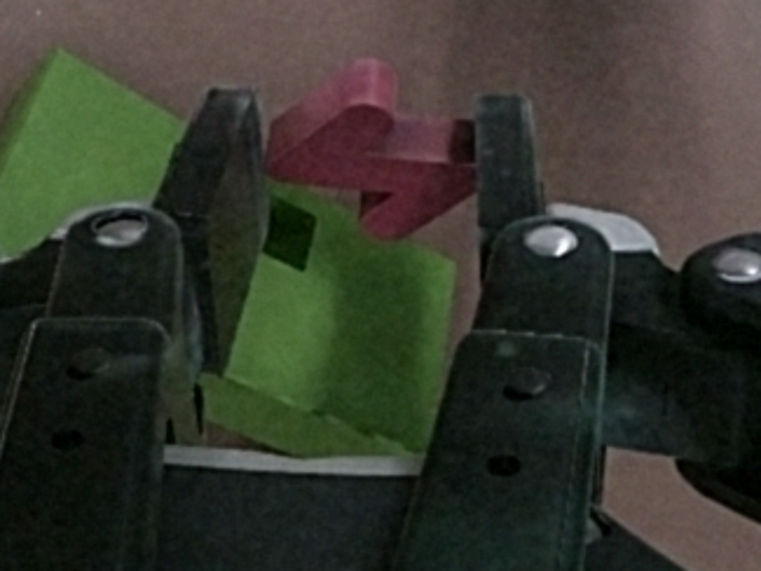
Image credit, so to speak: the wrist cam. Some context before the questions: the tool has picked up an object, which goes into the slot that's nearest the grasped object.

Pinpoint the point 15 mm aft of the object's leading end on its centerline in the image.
[395, 141]

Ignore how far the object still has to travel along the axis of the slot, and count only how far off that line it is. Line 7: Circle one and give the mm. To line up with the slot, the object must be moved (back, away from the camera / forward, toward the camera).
Back, away from the camera, 4.6 mm

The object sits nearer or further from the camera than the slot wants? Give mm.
Nearer, 4.6 mm.

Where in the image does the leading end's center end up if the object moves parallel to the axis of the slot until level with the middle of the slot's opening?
[241, 248]

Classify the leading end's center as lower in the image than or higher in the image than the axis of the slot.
lower

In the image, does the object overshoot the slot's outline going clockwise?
No.

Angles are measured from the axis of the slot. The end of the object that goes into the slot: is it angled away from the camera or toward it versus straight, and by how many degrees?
Toward the camera, 10°

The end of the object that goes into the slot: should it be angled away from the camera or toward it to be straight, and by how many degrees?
Away from the camera, 10°

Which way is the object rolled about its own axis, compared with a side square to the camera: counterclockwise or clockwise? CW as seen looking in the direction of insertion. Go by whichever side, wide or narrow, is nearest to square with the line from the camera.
counterclockwise

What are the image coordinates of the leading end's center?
[325, 190]

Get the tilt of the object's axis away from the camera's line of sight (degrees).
50

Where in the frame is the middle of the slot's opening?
[239, 208]
